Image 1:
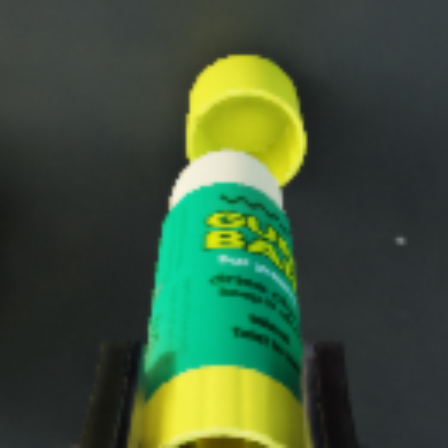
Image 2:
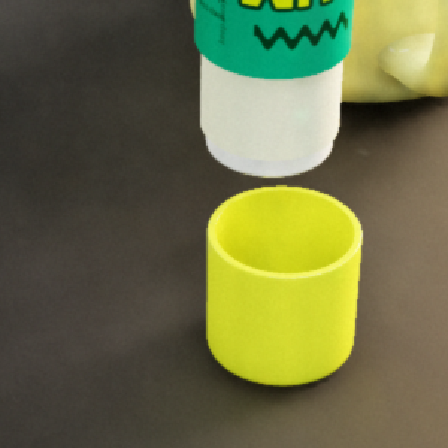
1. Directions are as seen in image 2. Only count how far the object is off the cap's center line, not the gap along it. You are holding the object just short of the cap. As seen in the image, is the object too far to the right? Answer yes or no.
No
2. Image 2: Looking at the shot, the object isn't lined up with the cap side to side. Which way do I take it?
Right
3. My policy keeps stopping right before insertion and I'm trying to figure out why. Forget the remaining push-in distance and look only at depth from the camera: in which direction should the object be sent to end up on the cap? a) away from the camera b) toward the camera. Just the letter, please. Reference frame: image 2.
b
